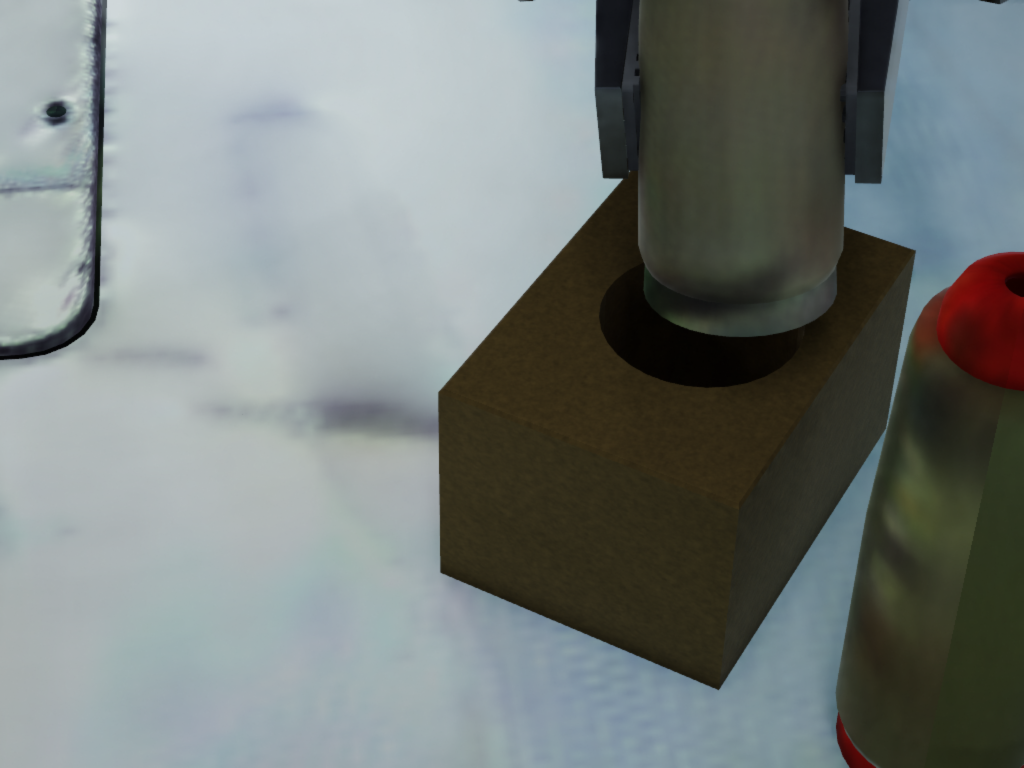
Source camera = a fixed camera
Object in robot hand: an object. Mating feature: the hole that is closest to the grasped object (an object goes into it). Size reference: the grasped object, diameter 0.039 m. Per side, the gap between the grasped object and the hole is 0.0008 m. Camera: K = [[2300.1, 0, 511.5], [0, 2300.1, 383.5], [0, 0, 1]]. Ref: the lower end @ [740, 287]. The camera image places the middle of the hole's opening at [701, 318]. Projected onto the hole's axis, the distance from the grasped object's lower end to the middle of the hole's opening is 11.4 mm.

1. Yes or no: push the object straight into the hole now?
No. Tilt the object's rear end 4.3 degrees right and 9.4 degrees closer to the camera, pivoting on its lower end. Move the object 6.8 mm left and 3.1 mm farther from the camera. Then push it straight in.
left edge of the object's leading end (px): [643, 284]
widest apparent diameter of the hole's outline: 206 px
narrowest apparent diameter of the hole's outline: 133 px
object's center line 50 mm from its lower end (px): [743, 49]
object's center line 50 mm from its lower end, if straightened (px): [762, 72]
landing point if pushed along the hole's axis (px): [735, 331]
